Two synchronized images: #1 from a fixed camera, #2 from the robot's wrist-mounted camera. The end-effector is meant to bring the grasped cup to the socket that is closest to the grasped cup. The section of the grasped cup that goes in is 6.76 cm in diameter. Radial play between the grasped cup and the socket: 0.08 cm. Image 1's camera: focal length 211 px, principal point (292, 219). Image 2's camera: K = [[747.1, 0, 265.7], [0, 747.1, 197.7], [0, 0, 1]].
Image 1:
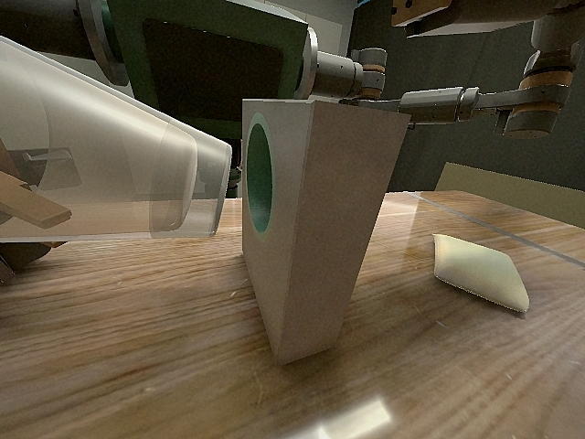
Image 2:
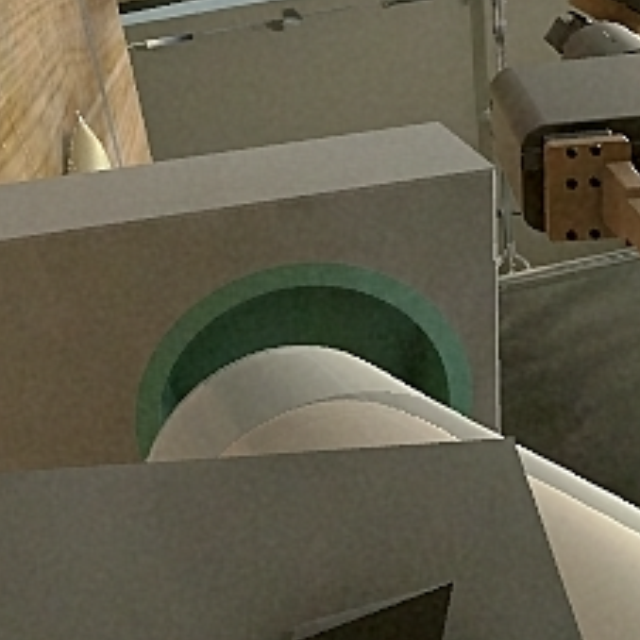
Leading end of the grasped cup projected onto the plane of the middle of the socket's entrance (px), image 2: (271, 413)
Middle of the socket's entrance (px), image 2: (306, 417)
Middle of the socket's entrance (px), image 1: (256, 180)
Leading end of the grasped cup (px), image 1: (222, 192)
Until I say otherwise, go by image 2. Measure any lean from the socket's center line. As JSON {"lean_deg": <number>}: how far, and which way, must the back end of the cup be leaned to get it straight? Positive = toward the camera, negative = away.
{"lean_deg": -5}
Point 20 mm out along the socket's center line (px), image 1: (224, 181)
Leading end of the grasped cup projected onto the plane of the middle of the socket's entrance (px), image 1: (255, 191)
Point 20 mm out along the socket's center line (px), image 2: (319, 474)
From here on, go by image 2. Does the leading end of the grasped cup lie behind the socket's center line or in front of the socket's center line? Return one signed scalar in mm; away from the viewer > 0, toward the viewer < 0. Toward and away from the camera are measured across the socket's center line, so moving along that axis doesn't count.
-3.0
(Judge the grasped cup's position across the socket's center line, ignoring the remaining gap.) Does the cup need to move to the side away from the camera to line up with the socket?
Yes
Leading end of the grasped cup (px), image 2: (281, 475)
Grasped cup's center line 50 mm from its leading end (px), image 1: (128, 172)
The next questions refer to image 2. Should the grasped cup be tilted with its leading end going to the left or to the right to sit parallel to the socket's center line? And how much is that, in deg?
Right, 13°
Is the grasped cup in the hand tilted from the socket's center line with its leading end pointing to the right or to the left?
Left
